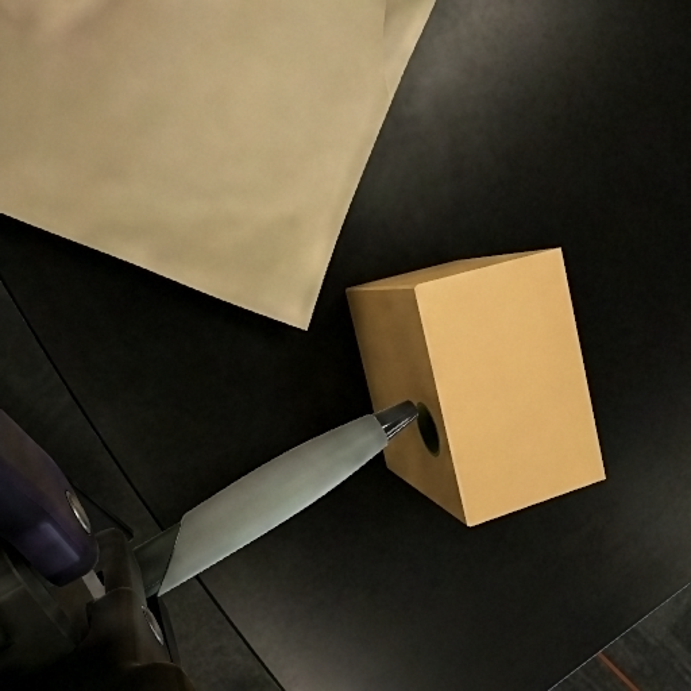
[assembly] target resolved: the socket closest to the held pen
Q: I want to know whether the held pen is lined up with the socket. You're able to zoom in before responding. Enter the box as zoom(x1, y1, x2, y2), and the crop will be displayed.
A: zoom(240, 320, 450, 530)
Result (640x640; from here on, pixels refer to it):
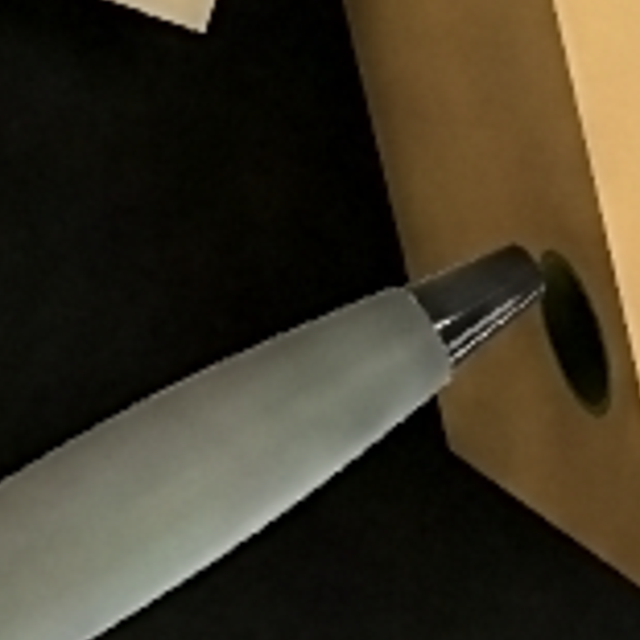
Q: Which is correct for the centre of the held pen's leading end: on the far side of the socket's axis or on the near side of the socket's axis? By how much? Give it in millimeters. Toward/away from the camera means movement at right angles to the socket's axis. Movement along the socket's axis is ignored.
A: near side, 4.1 mm
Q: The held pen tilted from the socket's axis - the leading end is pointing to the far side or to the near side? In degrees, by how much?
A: far side, 1°
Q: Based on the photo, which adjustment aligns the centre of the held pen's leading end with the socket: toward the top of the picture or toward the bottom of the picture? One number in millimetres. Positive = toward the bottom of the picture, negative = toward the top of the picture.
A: 4.9
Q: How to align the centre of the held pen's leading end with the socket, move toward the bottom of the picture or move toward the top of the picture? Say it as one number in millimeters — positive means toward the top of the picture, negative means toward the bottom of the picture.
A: -4.9
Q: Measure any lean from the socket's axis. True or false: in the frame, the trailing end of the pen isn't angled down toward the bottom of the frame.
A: False
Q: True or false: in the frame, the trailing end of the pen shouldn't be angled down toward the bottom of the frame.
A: True
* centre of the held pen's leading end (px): [530, 267]
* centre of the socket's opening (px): [573, 333]
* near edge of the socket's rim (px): [597, 327]
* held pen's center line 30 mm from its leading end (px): [125, 511]
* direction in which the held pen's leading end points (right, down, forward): [0.84, -0.47, 0.27]
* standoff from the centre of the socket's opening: 2.8 mm
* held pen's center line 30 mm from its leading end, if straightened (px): [79, 403]
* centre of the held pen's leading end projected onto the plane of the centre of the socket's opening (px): [569, 256]
